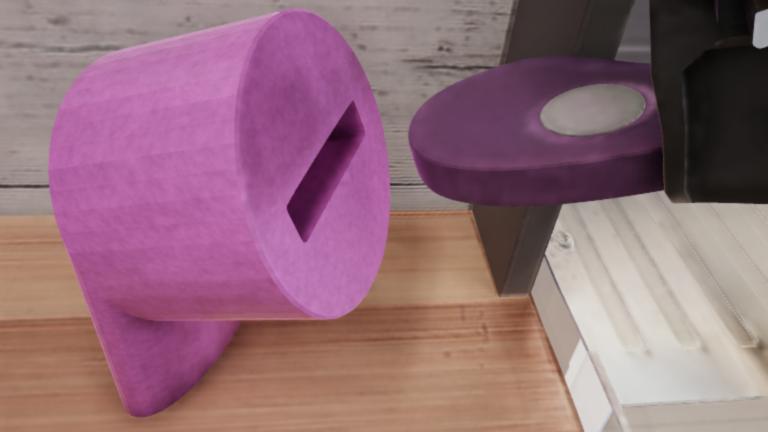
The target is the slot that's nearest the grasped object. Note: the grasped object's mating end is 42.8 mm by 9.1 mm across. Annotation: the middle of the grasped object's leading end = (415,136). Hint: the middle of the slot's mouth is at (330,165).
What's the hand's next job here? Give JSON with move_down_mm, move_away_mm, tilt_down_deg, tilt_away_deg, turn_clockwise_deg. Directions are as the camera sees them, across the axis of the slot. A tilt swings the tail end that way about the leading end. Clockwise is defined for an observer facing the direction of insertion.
{"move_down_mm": 4.0, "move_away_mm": 2.2, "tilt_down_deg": -1, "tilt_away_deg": 1, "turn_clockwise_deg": 0}
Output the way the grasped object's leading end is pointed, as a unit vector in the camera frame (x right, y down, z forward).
[-0.91, 0.05, 0.42]
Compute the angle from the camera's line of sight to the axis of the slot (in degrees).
62 degrees
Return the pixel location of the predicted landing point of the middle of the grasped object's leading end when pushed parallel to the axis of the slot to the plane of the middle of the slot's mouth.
(324,148)
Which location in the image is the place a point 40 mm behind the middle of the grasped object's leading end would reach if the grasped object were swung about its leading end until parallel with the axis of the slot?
(616,109)
